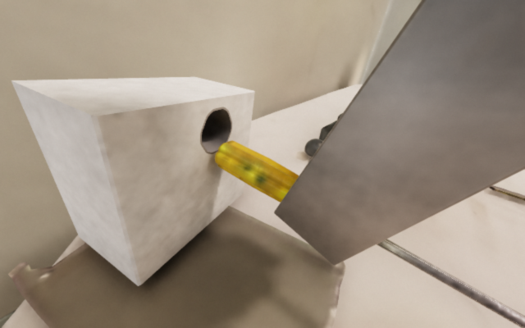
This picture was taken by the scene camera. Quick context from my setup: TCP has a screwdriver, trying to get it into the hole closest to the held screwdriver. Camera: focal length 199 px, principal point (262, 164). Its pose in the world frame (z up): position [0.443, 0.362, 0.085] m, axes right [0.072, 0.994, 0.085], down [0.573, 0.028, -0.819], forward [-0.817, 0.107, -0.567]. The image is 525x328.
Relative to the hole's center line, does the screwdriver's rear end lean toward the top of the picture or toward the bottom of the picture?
Down

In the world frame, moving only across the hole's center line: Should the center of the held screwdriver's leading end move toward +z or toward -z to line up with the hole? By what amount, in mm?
+z, 9 mm

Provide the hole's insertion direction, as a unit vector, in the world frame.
[-0.54, -0.84, 0.00]

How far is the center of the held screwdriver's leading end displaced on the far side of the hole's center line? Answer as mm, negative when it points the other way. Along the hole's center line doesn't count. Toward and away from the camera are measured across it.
5

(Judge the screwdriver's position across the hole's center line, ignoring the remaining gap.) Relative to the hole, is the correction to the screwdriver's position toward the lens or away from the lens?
Toward the lens

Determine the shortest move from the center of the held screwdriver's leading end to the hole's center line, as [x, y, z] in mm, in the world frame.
[-0.1, 0.1, 8.7]

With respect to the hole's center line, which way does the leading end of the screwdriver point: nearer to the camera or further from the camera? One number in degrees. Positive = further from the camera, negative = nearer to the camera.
4

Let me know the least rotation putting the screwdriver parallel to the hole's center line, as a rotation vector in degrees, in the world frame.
[3, -2, 7]

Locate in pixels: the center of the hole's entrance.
(217, 132)

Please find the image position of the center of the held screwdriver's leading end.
(223, 152)

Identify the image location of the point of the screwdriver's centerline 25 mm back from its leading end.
(272, 180)

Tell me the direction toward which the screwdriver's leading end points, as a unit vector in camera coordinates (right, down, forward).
[-0.81, -0.43, 0.40]

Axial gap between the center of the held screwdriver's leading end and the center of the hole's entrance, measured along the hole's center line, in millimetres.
2 mm

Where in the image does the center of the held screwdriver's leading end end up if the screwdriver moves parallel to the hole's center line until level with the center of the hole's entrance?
(218, 150)
